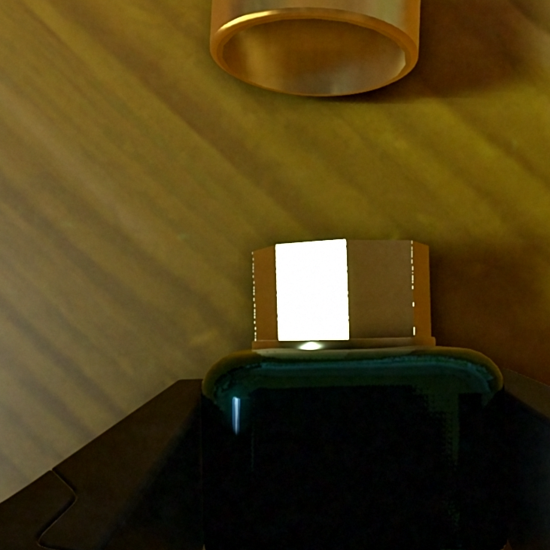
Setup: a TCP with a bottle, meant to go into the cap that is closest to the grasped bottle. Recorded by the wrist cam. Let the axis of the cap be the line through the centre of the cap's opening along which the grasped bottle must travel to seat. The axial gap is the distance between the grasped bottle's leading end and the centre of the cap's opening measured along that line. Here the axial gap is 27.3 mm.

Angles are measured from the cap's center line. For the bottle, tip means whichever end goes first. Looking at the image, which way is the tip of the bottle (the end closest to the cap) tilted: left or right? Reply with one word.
left
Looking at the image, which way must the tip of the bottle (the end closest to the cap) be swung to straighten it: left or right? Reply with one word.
right
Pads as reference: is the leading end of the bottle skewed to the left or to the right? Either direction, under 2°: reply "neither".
neither
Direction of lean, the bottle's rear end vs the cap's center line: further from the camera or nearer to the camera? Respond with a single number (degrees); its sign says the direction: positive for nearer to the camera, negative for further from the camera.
-2
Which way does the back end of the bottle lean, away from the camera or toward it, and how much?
Away from the camera, 2 degrees.
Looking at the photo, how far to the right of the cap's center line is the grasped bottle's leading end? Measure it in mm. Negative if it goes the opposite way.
+5
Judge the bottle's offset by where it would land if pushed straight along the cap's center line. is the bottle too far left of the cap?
no
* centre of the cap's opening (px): (313, 60)
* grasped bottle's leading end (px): (340, 246)
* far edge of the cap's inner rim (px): (314, 94)
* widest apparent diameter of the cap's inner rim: 182 px
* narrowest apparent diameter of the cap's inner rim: 74 px
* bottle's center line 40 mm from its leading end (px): (346, 521)
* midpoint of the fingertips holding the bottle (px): (327, 409)
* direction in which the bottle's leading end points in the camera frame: [-0.02, -1.00, 0.01]
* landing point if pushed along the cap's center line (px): (348, 62)
